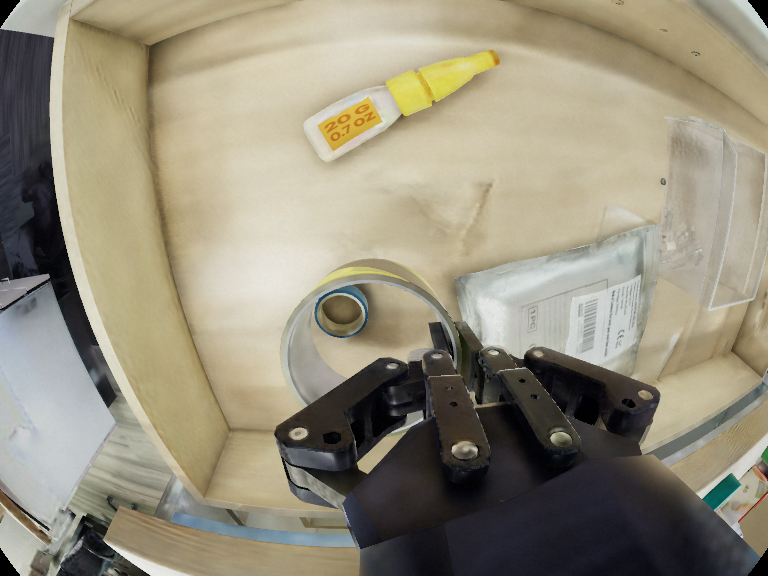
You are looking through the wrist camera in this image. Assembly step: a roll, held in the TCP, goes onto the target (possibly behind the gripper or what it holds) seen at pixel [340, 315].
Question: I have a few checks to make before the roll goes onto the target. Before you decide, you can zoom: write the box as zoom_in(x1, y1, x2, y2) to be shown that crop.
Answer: zoom_in(280, 230, 500, 450)
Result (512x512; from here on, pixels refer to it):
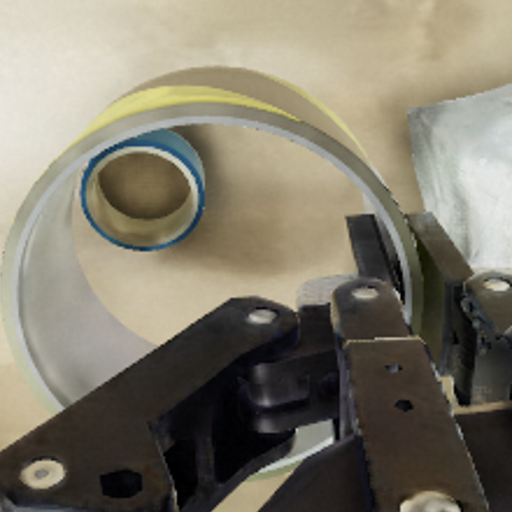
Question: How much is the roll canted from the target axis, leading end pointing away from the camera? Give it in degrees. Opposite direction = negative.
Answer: +11
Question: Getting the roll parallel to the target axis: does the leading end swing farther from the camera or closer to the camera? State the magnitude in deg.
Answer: 11° closer
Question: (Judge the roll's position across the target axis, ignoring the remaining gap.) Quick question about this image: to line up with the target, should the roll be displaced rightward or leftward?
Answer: It should be displaced leftward.
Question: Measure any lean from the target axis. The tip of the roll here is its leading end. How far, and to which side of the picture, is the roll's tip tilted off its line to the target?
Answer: 4° to the right
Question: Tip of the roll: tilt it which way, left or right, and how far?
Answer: 4° to the left
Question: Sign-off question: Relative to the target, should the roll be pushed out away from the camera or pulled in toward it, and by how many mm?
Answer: In toward the camera, 2 mm
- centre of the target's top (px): (141, 198)
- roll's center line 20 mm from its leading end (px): (215, 257)
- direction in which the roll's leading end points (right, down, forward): [0.00, -0.21, 0.98]
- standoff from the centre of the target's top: 10 mm
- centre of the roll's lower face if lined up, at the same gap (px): (138, 215)
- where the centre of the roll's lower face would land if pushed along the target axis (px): (217, 211)
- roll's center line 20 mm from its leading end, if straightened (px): (218, 271)
